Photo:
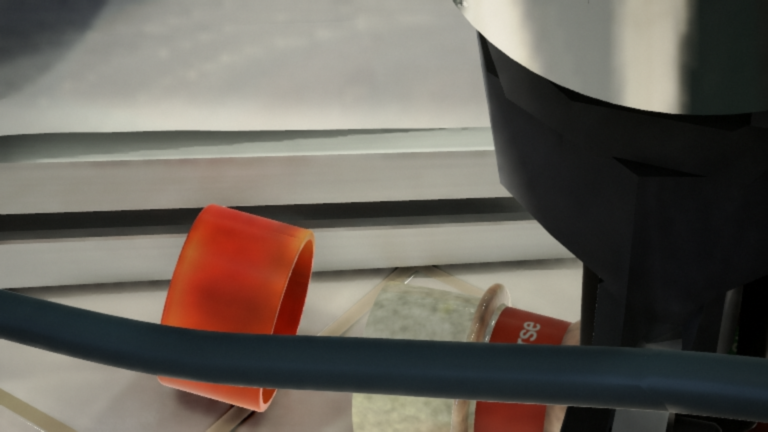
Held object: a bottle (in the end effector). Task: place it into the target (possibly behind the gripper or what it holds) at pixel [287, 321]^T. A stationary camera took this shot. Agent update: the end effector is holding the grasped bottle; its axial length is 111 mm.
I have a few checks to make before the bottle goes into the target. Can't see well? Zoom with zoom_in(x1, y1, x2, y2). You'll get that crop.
zoom_in(130, 102, 460, 432)
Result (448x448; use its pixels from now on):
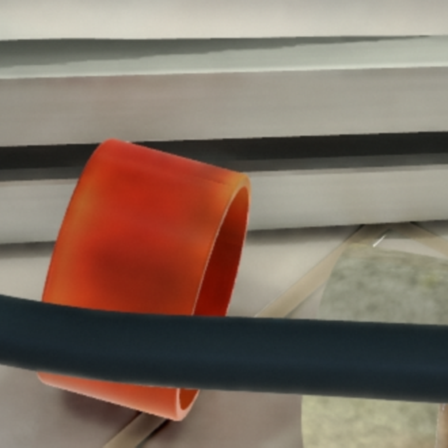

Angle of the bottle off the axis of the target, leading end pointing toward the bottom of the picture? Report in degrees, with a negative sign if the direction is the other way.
5

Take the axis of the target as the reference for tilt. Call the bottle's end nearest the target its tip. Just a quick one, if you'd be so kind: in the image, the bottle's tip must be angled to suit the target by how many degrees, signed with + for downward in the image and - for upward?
-5°

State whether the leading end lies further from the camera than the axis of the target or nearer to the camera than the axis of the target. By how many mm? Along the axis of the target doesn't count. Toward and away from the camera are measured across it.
Nearer, 1 mm

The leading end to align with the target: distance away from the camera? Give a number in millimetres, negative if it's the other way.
1

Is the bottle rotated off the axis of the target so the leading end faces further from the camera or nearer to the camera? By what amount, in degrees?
Further, 9 degrees

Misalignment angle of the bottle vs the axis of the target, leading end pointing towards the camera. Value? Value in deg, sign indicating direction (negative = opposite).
-9

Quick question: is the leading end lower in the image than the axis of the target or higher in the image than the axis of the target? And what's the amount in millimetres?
Lower, 4 mm

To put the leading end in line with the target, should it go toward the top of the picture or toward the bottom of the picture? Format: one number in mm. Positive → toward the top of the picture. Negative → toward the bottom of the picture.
4

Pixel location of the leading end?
(336, 355)

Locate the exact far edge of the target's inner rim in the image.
(229, 302)

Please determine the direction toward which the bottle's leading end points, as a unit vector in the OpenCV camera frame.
[-0.95, -0.16, 0.25]

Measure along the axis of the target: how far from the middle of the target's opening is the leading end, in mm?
23 mm

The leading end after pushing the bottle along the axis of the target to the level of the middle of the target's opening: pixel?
(207, 319)
